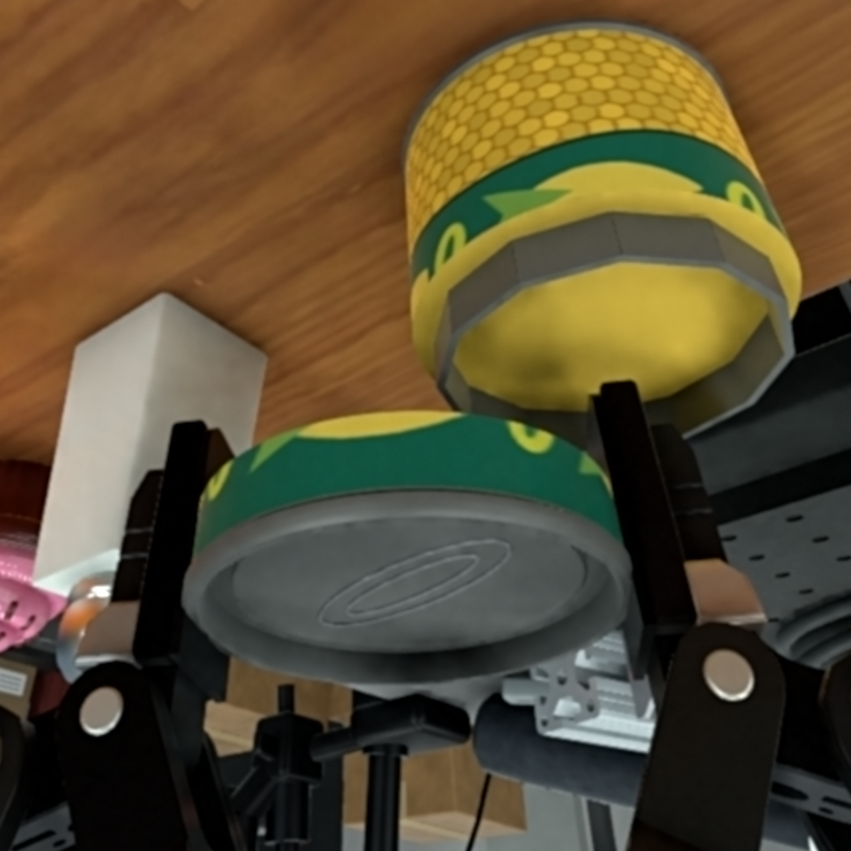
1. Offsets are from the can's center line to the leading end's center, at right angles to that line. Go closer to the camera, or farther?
Closer.
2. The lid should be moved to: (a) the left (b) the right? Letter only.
b
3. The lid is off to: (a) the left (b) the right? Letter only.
a
